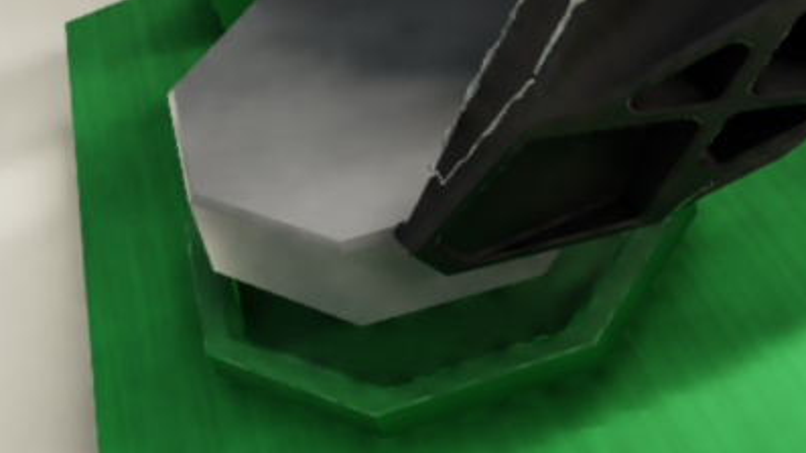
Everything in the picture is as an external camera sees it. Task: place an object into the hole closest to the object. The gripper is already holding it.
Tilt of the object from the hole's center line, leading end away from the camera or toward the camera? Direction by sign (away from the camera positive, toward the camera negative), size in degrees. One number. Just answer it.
2

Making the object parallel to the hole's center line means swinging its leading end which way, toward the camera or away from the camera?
Toward

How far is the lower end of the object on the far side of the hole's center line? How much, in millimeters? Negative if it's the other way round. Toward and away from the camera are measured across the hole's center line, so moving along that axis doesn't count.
-0.6

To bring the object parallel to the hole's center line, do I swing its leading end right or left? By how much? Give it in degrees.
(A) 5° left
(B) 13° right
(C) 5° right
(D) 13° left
C
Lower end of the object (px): [398, 163]
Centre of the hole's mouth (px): [418, 206]
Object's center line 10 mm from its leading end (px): [382, 93]
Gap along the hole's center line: 7.4 mm
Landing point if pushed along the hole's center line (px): [414, 210]
